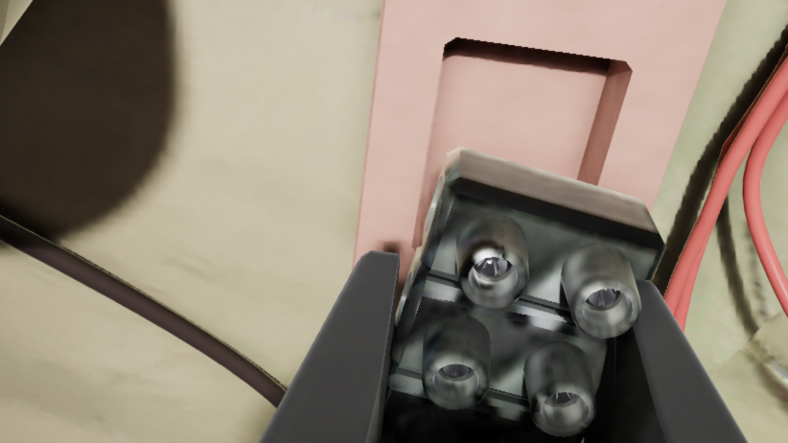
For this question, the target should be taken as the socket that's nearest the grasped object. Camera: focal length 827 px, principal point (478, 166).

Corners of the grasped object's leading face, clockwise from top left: (450, 139), (650, 197), (548, 440), (369, 395)
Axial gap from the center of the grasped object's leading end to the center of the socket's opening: 24.7 mm
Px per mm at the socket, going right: 7.7
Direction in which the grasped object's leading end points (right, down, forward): [-0.01, -0.36, 0.93]
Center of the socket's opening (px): (514, 164)
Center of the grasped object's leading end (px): (503, 301)
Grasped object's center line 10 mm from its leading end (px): (507, 355)
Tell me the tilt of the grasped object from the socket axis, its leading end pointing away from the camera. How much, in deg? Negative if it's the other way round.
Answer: +13.1
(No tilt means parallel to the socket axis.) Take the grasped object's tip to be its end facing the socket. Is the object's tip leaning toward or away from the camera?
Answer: It's leaning away from the camera.
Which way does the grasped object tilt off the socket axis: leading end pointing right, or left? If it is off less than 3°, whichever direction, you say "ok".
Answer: ok
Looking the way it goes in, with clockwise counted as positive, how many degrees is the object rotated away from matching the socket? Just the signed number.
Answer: +7.9
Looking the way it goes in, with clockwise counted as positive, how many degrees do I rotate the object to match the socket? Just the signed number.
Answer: -7.9
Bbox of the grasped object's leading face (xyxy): [369, 139, 650, 440]
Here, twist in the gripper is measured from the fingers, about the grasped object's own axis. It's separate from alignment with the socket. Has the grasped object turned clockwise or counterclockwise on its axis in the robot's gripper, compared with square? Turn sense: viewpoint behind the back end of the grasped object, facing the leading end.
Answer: Clockwise
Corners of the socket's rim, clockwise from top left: (446, 35), (635, 62), (571, 270), (410, 253)
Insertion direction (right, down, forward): [-0.04, -0.56, 0.83]
